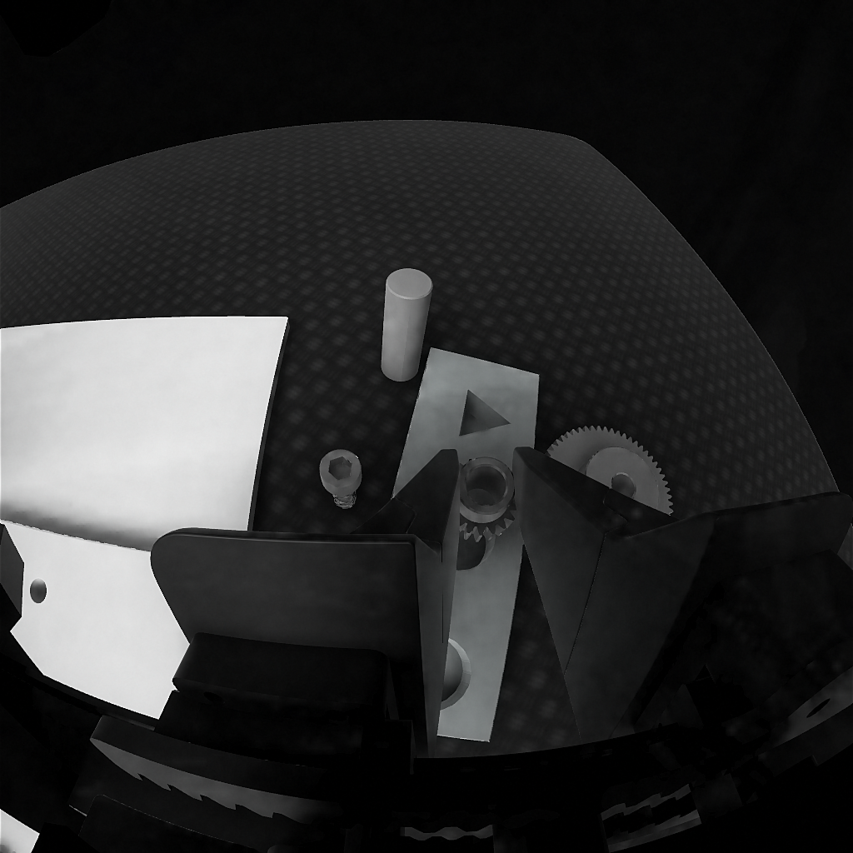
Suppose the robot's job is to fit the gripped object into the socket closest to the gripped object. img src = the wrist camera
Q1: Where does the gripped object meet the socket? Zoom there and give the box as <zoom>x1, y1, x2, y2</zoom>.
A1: <zoom>370, 400, 580, 610</zoom>
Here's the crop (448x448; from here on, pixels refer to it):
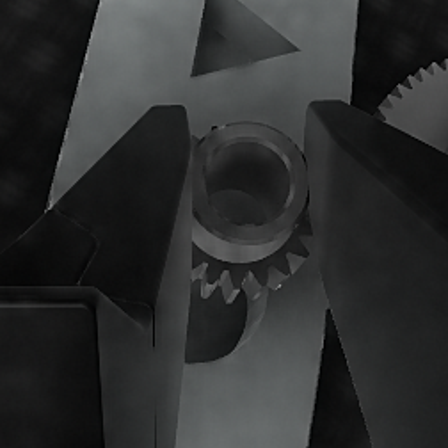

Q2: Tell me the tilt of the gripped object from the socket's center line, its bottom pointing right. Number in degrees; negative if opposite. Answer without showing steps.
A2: 7

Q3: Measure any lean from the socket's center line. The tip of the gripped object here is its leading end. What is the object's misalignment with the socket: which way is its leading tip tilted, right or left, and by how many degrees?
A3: Right, 7 degrees

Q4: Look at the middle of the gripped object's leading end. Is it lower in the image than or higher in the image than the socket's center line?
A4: Higher

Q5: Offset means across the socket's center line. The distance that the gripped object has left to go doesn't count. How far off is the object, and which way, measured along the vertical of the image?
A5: 6.2 mm toward the top

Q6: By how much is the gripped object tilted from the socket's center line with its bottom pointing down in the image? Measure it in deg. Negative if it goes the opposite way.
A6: -4

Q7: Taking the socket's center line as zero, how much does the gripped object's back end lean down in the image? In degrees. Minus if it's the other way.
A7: 4

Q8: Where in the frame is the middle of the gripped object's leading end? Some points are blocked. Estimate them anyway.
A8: (230, 224)

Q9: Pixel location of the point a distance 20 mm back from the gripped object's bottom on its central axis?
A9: (247, 182)

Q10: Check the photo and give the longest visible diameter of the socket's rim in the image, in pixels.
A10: 160 px

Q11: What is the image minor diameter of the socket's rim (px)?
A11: 151 px

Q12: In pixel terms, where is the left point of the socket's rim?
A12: (109, 282)

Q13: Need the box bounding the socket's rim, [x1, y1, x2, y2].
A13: [109, 209, 268, 363]

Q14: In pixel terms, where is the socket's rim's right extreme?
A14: (268, 285)

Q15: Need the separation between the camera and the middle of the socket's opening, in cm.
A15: 13.6 cm

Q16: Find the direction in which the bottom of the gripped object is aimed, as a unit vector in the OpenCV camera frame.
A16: [0.01, 0.42, 0.91]

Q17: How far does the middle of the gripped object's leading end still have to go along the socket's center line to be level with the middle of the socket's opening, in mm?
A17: 10.2 mm

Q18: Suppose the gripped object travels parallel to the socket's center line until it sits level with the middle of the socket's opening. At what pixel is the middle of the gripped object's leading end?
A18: (215, 245)

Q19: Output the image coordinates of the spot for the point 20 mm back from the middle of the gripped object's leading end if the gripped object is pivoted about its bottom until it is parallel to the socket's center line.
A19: (268, 171)
